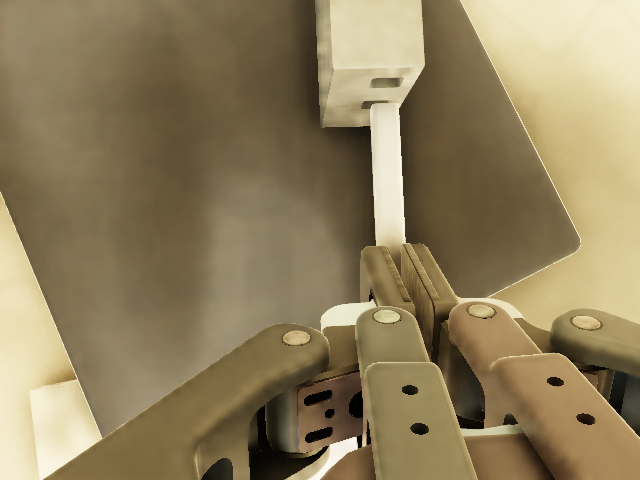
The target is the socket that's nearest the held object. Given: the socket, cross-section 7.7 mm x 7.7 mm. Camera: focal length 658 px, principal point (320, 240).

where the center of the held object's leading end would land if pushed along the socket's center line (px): (383, 104)
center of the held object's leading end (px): (384, 107)
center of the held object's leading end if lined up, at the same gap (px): (376, 107)
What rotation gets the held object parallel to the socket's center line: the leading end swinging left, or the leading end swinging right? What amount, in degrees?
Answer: 0.2 deg left
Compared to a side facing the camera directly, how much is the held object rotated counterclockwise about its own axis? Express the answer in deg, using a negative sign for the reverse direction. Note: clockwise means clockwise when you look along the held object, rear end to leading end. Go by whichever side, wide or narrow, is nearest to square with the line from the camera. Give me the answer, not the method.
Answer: -9.0
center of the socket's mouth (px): (375, 104)
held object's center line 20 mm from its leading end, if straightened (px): (387, 181)
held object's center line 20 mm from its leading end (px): (387, 181)
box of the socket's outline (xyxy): [359, 100, 392, 109]
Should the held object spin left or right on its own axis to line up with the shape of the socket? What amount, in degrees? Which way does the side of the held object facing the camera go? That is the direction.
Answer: 0.3 deg right
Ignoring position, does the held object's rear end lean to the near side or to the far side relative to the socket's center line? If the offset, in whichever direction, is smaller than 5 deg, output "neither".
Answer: neither
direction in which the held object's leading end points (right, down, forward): [-0.04, -1.00, 0.09]
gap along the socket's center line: 1 mm
